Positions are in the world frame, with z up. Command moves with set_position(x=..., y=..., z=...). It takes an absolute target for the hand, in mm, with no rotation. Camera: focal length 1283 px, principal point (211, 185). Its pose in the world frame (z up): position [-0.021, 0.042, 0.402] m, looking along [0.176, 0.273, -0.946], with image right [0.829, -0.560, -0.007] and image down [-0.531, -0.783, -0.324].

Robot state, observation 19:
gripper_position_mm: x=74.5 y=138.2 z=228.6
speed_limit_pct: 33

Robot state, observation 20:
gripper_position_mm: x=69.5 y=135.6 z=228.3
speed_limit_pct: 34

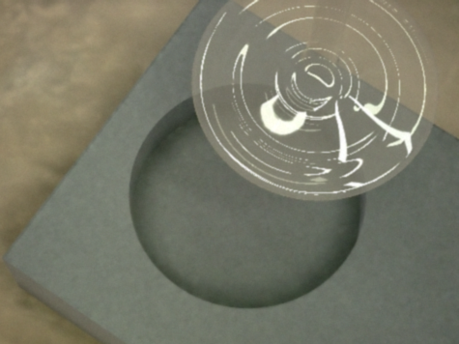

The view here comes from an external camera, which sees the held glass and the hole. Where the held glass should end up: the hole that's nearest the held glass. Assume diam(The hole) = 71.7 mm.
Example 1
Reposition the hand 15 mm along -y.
set_position(x=69.5, y=120.6, z=228.3)
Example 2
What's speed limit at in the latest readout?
34%
